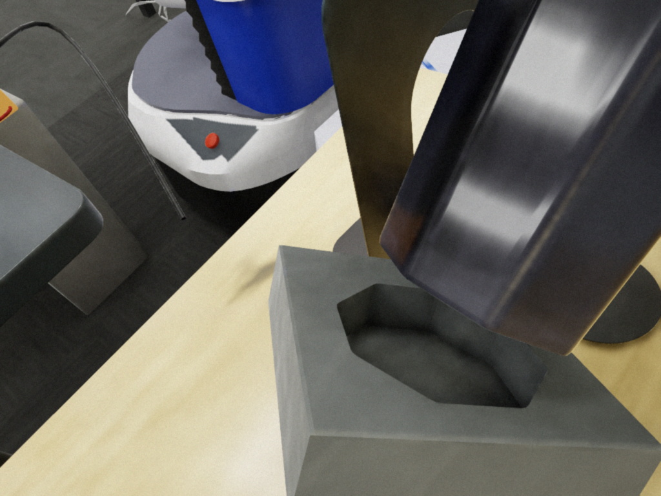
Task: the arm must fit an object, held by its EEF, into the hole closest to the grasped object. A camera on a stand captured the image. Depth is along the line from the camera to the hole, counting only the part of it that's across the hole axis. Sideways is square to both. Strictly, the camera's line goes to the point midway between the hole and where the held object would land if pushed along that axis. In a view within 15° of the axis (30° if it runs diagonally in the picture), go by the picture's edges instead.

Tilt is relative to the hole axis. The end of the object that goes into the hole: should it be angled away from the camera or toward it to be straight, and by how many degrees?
Away from the camera, 9°
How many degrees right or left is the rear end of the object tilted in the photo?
9° right.
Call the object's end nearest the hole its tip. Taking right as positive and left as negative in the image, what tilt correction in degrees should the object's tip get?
9°
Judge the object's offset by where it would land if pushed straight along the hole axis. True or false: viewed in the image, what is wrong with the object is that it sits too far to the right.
True
